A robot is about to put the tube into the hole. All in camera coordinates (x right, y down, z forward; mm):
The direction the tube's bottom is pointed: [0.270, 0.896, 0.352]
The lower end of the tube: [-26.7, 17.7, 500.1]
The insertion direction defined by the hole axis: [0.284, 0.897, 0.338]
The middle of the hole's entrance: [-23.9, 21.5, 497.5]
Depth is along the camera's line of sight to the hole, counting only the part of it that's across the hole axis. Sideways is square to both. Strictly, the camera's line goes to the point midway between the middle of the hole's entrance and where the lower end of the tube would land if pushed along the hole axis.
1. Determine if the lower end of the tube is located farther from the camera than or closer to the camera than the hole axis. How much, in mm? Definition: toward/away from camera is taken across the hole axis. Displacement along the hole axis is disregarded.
farther, 4.1 mm
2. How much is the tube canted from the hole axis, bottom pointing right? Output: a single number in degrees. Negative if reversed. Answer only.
-1
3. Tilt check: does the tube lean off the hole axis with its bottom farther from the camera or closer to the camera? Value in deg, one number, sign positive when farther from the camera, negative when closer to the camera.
+1
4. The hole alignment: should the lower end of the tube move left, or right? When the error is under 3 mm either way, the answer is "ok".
ok
